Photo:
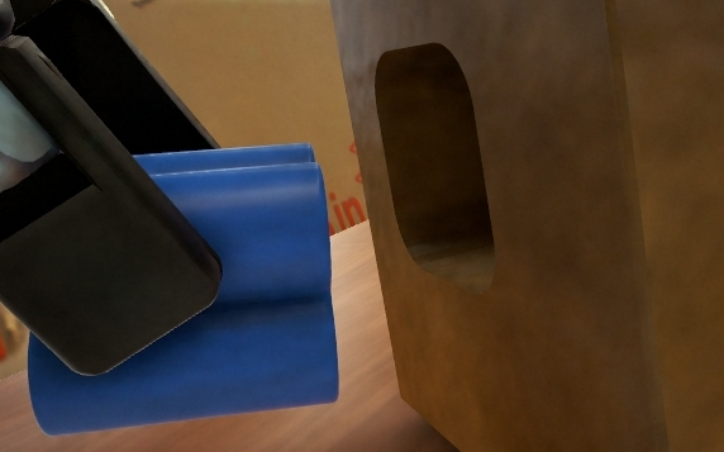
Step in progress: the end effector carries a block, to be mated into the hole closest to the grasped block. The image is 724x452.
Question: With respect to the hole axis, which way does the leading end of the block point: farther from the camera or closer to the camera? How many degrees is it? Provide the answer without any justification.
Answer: closer, 11 degrees
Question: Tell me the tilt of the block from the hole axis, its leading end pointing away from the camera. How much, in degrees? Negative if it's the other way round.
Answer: -11
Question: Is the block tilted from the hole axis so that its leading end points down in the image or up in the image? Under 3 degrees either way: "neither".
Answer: down
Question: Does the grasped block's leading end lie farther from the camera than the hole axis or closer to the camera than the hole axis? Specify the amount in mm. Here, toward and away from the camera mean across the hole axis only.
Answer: closer, 4.7 mm
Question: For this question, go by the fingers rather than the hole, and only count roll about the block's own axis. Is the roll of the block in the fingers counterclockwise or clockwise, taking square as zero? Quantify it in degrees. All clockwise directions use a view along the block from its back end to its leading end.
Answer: counterclockwise, 10 degrees
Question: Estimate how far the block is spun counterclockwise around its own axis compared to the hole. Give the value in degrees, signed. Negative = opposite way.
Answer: -5
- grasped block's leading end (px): [323, 265]
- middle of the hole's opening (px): [428, 167]
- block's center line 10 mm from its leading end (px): [258, 271]
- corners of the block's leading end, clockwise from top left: [308, 134], [326, 176], [342, 426], [322, 328]
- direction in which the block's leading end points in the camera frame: [0.99, -0.08, 0.15]
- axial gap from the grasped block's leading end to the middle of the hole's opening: 22.6 mm
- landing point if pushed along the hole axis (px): [455, 231]
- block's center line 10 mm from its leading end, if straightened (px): [260, 281]
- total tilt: 14 degrees
